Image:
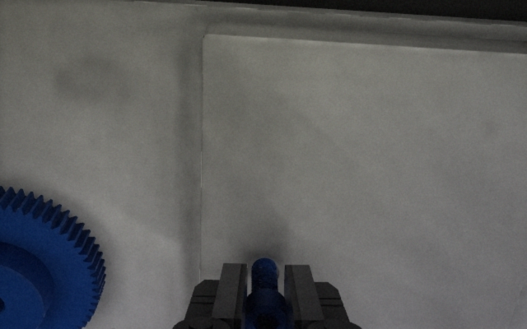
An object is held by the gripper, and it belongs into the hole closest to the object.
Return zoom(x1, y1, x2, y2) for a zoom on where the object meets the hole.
zoom(220, 189, 360, 329)
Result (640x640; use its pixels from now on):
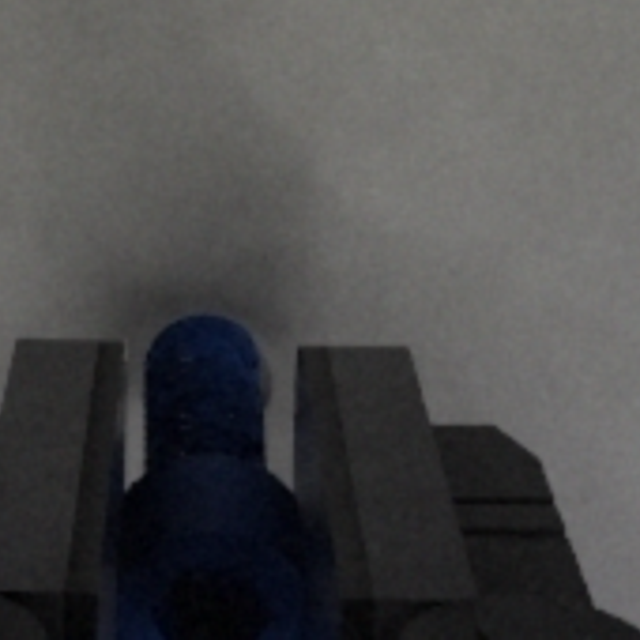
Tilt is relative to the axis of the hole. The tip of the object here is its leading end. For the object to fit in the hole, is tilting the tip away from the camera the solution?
No
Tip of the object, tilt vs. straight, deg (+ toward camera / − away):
-5°
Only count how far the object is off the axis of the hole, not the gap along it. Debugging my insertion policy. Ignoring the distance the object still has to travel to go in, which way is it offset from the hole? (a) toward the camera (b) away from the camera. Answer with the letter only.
a
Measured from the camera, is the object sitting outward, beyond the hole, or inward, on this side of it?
Inward
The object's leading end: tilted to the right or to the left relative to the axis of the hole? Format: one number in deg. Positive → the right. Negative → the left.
-1
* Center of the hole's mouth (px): (204,387)
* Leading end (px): (202,361)
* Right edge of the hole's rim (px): (270,386)
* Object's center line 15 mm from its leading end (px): (206,496)
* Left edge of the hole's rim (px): (139,388)
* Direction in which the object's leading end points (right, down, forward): [-0.02, -0.39, 0.92]
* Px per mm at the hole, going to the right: 14.5
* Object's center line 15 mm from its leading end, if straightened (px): (203,513)
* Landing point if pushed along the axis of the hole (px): (201,350)
